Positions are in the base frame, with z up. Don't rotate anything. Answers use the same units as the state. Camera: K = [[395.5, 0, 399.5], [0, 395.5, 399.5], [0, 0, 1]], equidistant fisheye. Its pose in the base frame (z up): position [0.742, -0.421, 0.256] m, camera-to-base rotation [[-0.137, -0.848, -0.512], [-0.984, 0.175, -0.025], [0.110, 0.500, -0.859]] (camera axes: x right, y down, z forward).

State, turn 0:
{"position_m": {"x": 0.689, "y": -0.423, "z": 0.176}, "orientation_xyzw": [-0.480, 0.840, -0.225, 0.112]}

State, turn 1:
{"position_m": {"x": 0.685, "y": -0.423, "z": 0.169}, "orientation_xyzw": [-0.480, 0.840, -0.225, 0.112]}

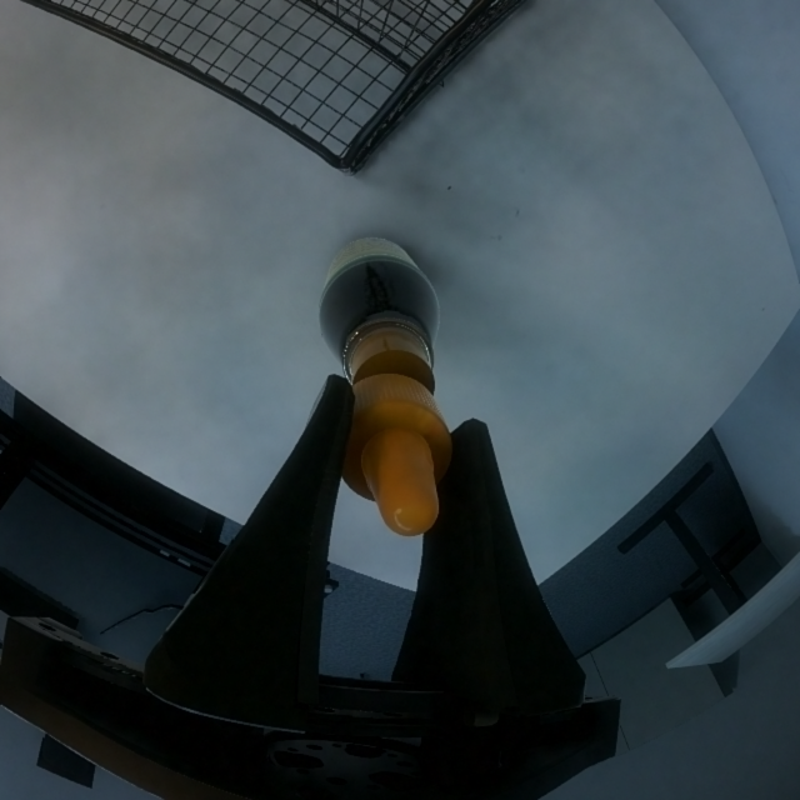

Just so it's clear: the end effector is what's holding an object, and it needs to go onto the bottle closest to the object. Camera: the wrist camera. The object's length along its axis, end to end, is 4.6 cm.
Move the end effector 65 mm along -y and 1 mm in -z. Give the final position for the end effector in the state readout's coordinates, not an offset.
{"x": 0.685, "y": -0.488, "z": 0.168}
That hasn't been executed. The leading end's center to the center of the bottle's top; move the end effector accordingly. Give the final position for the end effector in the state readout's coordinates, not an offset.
{"x": 0.692, "y": -0.427, "z": 0.161}
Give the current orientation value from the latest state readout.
[-0.480, 0.840, -0.225, 0.112]
